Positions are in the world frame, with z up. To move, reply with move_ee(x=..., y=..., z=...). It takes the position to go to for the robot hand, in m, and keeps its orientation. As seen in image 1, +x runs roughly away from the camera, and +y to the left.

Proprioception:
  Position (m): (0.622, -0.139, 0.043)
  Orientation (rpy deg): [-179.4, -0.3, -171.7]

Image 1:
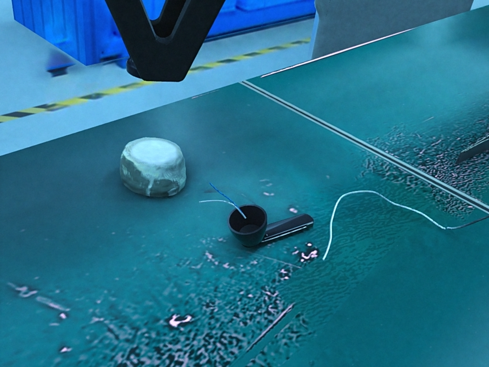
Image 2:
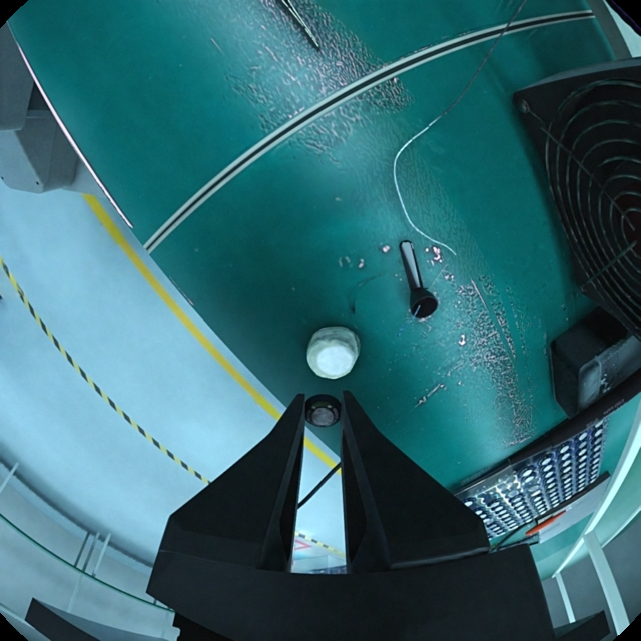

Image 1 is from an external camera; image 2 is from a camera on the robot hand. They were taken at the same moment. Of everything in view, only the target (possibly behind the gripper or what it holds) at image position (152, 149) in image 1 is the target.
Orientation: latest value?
[-179.4, -0.3, -171.7]
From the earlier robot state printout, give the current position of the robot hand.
(0.622, -0.139, 0.043)
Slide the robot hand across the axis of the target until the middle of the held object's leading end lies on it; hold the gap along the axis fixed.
move_ee(x=0.618, y=-0.141, z=0.043)
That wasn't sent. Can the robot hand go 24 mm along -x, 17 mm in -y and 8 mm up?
move_ee(x=0.598, y=-0.156, z=0.051)
